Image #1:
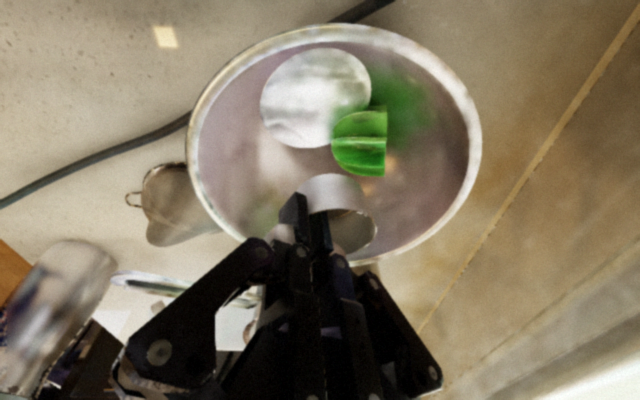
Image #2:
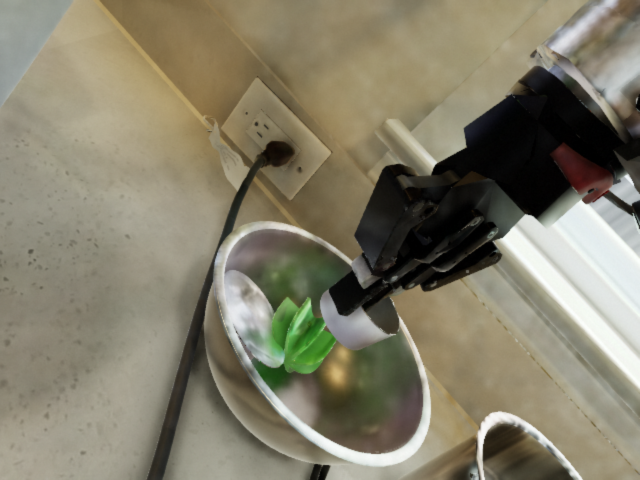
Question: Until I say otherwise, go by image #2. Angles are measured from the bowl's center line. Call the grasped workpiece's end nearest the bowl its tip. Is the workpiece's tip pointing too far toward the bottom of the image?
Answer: No

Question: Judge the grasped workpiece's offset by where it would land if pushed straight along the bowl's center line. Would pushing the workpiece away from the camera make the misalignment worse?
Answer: No

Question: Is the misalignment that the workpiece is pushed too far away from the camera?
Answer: No

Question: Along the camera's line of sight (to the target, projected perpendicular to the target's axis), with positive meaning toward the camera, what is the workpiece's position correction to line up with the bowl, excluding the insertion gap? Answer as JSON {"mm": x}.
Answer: {"mm": -2.1}

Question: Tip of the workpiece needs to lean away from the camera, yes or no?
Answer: Yes
